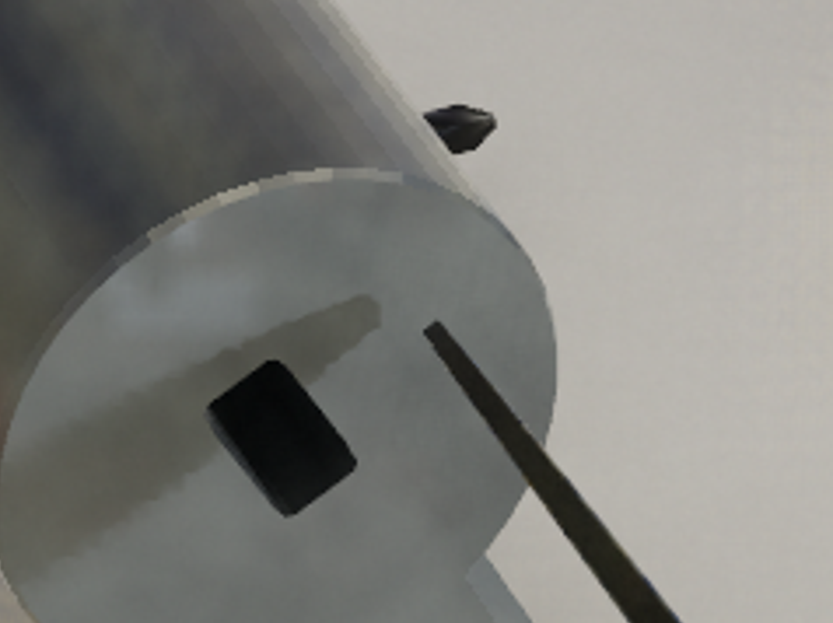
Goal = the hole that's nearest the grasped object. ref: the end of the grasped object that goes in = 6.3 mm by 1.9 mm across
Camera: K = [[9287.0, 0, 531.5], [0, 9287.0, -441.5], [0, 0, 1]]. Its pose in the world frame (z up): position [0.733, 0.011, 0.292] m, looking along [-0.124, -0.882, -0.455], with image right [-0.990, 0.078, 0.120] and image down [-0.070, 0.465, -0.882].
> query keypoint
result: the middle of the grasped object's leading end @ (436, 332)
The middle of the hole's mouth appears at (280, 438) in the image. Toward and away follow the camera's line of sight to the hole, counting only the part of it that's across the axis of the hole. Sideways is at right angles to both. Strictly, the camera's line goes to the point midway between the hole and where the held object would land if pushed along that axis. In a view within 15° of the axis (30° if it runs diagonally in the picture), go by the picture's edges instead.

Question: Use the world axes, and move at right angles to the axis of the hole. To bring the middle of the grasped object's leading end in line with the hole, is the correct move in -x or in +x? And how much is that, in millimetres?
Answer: 5 mm +x
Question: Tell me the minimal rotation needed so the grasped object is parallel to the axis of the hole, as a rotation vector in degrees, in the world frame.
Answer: [2, 1, -2]
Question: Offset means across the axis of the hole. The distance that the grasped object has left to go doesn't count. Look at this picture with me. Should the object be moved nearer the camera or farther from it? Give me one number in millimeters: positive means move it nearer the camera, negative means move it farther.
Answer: -3 mm
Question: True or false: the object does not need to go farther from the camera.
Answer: False
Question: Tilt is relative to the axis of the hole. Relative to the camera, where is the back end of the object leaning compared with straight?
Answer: Away from the camera
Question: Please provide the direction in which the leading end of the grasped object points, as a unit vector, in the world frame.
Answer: [0.36, -0.93, 0.03]
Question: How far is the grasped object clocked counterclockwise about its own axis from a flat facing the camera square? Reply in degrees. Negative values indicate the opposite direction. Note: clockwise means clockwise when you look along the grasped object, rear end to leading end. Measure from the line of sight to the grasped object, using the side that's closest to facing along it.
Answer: +0.7
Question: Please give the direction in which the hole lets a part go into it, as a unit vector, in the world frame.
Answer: [0.33, -0.95, 0.00]
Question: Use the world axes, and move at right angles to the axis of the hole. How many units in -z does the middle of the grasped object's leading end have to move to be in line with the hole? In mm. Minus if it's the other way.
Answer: +8
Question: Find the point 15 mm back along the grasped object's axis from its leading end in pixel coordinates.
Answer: (566, 505)
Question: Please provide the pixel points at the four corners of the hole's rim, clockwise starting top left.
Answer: (197, 412), (276, 353), (363, 463), (285, 523)
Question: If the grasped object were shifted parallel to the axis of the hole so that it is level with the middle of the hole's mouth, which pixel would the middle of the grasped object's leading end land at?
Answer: (404, 290)
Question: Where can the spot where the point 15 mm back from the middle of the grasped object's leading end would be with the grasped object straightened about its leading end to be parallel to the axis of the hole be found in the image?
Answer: (557, 498)
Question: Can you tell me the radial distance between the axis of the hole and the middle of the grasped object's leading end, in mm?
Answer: 10
